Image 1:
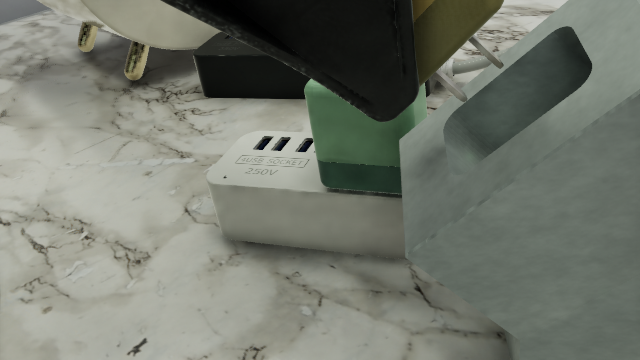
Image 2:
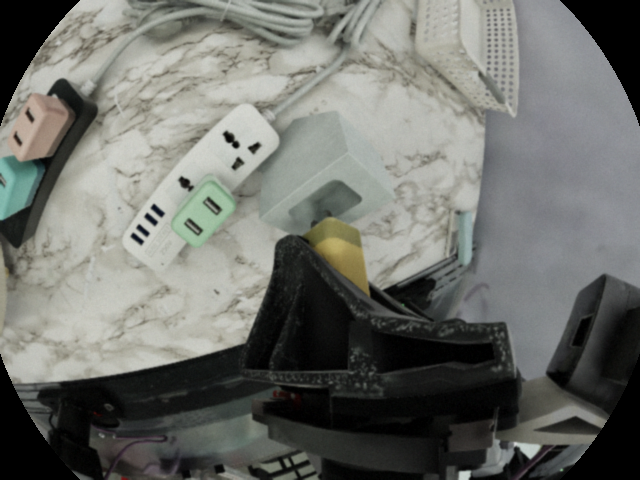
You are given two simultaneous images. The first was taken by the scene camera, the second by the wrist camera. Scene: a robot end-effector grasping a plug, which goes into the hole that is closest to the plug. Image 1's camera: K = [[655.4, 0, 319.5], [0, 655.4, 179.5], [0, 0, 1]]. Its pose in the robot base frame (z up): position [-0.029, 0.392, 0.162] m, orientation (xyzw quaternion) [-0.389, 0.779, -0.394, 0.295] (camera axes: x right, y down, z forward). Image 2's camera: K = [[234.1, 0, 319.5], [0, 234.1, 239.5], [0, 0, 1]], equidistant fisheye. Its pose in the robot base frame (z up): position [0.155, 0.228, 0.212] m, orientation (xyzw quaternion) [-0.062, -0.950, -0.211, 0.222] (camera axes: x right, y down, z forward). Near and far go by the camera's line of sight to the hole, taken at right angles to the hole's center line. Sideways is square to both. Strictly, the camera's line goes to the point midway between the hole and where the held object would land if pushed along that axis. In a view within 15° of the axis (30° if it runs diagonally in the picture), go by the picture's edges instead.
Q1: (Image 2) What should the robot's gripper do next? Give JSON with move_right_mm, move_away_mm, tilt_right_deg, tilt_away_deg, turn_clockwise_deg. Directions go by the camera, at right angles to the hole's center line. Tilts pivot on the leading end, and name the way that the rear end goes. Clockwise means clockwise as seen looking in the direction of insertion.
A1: {"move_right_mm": 2.9, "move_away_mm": 0.7, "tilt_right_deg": 2, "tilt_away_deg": 1, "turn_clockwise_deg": 7}

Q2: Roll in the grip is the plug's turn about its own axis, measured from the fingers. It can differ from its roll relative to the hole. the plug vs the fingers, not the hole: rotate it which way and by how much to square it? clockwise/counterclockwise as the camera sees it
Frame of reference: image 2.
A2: clockwise, 7.6°
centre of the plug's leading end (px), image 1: (482, 82)
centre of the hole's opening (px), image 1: (509, 100)
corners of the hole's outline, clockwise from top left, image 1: (441, 121), (567, 19), (598, 74), (450, 183)
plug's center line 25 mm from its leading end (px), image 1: (416, 22)
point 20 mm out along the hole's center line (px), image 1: (459, 54)
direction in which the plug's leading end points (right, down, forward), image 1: [0.76, 0.56, 0.34]
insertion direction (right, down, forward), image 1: [0.75, 0.55, 0.37]
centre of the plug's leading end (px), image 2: (321, 216)
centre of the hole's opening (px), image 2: (324, 206)
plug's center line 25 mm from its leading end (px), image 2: (323, 250)
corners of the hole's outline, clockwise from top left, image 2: (284, 213), (335, 176), (365, 200), (315, 229)
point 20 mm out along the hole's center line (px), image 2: (327, 231)
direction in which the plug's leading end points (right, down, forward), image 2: [-0.05, -0.85, 0.52]
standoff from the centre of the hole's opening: 8.3 mm
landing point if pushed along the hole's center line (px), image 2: (320, 206)
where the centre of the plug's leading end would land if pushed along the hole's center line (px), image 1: (502, 100)
